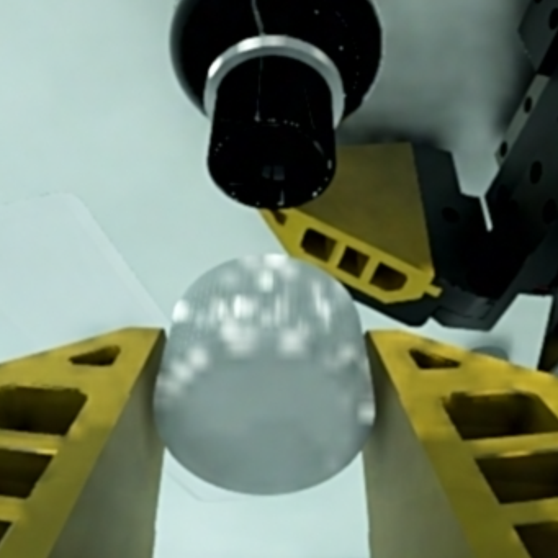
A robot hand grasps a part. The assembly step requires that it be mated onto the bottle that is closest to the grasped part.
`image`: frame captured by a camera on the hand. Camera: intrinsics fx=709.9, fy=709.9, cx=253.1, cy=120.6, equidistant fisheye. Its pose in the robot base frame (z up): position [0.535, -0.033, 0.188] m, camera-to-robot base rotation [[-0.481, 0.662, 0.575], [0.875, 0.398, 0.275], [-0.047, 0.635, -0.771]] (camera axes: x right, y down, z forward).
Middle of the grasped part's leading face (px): (266, 338)
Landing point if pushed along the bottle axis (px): (273, 166)
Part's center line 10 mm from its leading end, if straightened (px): (263, 399)
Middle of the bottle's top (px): (271, 165)
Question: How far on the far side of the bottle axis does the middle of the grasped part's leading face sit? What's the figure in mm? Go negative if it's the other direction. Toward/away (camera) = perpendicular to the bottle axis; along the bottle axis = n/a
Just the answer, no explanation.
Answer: 0.1
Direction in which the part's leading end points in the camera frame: [0.04, -0.26, 0.96]
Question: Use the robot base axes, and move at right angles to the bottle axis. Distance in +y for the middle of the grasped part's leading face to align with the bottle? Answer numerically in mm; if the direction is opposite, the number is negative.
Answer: -0.4
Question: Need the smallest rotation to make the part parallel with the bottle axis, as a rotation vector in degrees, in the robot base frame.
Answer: [-11, 21, 0]
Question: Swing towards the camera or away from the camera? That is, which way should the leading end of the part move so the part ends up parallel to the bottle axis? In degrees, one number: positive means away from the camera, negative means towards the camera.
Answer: -24
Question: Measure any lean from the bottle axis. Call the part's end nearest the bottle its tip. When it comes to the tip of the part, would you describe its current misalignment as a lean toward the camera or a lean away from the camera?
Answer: Away
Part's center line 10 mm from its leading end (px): (264, 378)
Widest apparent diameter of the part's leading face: 190 px
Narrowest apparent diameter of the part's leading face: 158 px
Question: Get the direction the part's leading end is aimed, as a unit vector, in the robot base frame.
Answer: [0.36, 0.19, -0.91]
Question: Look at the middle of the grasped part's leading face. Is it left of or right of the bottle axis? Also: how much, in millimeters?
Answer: 0.4 mm right
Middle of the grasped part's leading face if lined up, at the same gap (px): (263, 337)
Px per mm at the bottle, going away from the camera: 4.1
